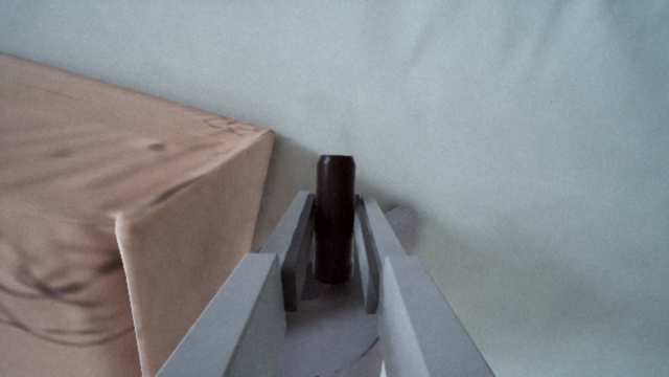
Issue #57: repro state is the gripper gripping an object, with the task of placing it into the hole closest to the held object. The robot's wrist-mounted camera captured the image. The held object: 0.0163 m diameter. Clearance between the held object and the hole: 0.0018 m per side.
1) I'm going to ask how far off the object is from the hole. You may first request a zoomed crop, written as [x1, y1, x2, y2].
[220, 110, 430, 320]
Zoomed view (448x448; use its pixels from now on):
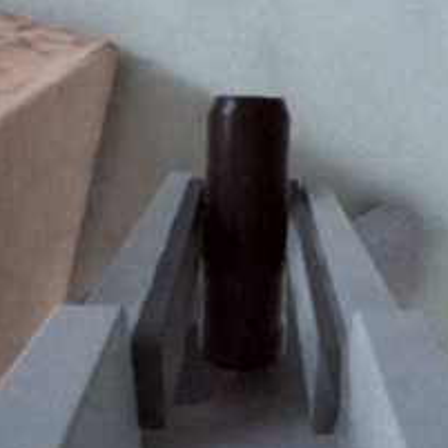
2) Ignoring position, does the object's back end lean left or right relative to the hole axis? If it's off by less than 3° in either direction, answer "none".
none
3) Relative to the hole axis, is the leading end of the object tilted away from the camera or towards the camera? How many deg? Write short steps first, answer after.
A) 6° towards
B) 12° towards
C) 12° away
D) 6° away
Leading end at (242, 344)
30 mm back along its center line: (246, 191)
If it were straight, that would be at (242, 205)
The difference has a component of 16.8 px away from the camera
At about 2.65 px/mm, that's 16.8 / 2.65 = 6.3 mm
Its back end leans asin(6.3 / 30) = 12° that way, so its leading end points towards the camera
Final answer: B
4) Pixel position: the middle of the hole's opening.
(189, 360)
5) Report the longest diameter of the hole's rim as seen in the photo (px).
105
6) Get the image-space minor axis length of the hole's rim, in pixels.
81
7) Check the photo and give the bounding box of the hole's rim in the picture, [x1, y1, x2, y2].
[137, 323, 240, 405]
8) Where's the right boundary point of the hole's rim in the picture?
(240, 357)
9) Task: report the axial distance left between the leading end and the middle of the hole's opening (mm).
3.9
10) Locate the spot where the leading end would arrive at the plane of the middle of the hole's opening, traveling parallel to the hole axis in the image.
(241, 360)
